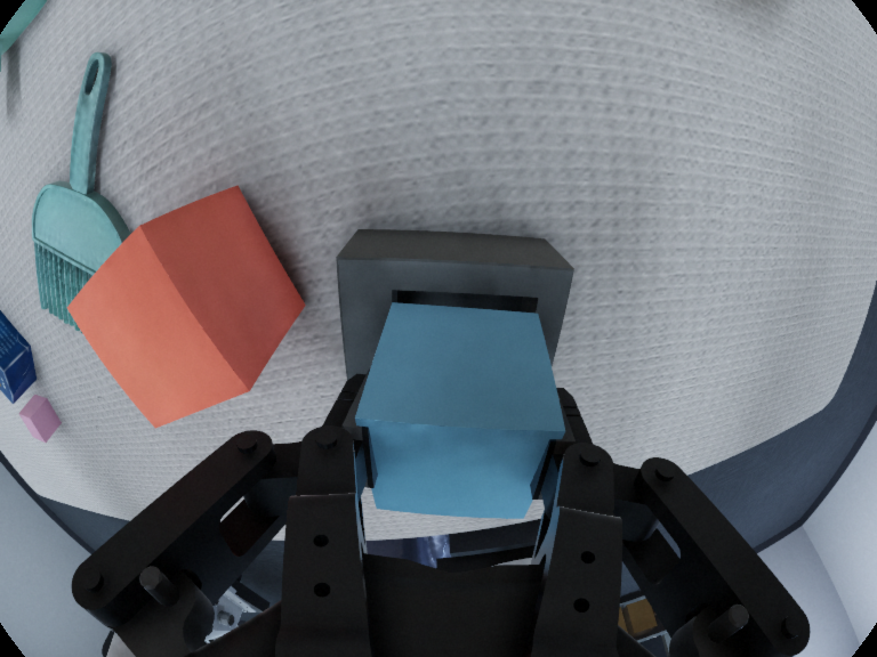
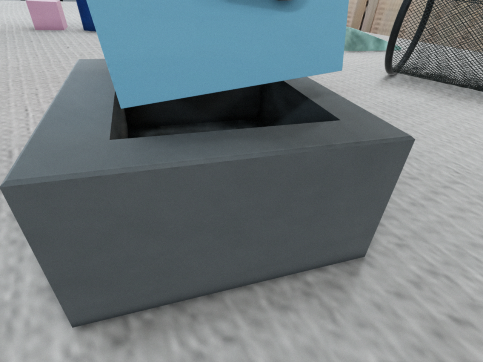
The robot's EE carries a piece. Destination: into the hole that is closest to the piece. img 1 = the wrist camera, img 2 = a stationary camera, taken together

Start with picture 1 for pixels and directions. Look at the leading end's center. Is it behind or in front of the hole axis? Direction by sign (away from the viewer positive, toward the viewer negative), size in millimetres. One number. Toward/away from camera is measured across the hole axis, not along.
-0.8
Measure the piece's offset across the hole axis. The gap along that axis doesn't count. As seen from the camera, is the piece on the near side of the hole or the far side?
near
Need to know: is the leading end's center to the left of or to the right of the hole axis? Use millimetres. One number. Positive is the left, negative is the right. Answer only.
0.3
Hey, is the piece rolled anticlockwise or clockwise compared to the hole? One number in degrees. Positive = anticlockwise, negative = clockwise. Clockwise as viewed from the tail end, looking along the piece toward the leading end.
1
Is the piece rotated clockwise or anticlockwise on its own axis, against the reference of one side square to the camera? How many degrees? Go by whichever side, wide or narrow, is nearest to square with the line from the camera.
Clockwise, 2 degrees
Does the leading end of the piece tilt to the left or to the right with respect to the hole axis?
Right
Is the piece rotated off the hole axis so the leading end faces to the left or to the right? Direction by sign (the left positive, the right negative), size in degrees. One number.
-6
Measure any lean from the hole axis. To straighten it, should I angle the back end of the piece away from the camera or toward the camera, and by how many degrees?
Toward the camera, 6 degrees
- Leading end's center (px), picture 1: [460, 363]
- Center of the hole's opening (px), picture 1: [460, 355]
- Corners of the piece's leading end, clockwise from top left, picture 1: [391, 302], [538, 312], [514, 410], [398, 402]
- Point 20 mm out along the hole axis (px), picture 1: [464, 387]
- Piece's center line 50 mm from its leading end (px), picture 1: [454, 479]
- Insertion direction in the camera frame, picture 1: [-0.01, -0.49, 0.87]
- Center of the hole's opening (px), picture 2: [212, 91]
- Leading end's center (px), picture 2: [214, 69]
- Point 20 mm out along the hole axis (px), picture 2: [211, 14]
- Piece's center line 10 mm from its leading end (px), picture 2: [209, 29]
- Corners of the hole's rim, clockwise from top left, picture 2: [117, 70], [264, 67], [342, 120], [108, 140]
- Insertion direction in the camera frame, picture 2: [-0.05, 0.82, 0.56]
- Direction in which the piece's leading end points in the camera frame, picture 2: [0.09, 0.84, 0.53]
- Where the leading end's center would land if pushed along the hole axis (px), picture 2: [214, 91]
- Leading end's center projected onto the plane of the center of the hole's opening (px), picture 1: [459, 354]
